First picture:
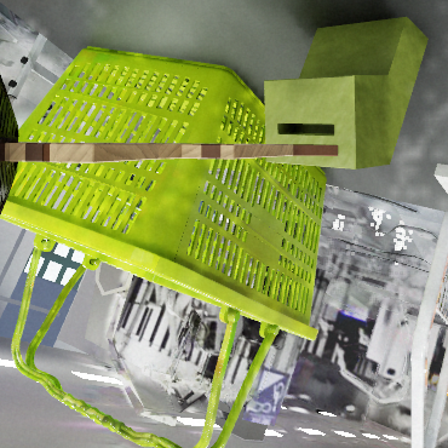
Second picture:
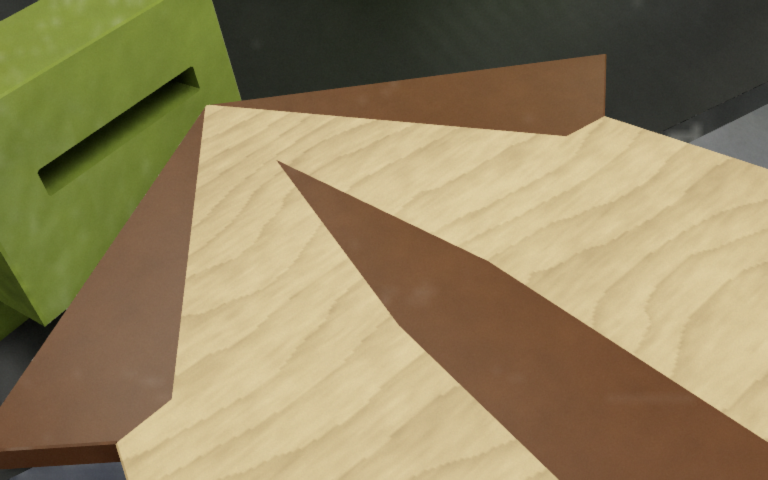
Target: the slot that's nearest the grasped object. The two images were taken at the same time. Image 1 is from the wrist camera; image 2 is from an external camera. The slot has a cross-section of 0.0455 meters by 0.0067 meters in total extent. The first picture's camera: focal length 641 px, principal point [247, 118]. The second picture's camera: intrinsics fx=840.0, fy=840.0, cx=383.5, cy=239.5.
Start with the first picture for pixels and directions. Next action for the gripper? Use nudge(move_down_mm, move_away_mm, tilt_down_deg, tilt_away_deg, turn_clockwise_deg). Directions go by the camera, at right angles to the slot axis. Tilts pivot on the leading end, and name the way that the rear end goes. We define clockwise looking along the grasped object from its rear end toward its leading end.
nudge(-9.0, -2.8, 3, 16, 1)
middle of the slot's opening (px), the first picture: [304, 129]
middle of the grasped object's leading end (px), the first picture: [267, 148]
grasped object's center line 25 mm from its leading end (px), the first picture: [242, 148]
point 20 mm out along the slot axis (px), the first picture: [280, 131]
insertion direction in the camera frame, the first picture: [0.75, -0.04, 0.66]
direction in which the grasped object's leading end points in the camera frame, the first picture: [0.55, 0.04, 0.84]
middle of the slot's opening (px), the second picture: [125, 127]
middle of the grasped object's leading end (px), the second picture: [209, 115]
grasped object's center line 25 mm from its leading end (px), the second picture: [279, 170]
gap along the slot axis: 0.028 m
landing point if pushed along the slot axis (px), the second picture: [117, 87]
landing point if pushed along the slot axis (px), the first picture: [302, 145]

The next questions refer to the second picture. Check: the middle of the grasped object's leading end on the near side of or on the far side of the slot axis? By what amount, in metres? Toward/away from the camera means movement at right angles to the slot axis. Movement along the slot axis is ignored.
0.005 m to the near side
